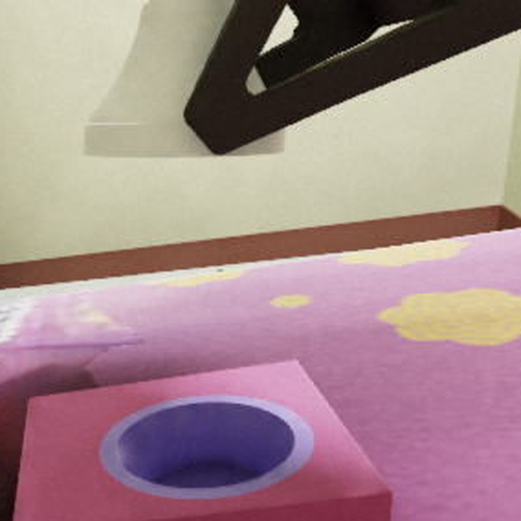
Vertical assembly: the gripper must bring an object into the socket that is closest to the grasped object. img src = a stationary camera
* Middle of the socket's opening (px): (202, 441)
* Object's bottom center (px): (181, 153)
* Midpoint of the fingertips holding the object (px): (168, 131)
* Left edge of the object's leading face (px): (83, 154)
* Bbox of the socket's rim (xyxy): [116, 402, 294, 488]
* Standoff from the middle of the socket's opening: 93 mm
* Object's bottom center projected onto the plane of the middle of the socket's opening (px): (202, 425)

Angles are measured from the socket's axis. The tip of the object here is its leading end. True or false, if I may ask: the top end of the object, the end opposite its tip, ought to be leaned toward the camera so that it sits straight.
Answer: True

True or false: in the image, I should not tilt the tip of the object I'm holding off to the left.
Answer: True

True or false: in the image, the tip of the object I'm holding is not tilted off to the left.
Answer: False

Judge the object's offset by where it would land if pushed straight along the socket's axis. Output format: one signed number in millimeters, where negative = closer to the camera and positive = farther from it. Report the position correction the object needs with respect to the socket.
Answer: -12

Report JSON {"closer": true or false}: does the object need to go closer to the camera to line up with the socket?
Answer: {"closer": true}
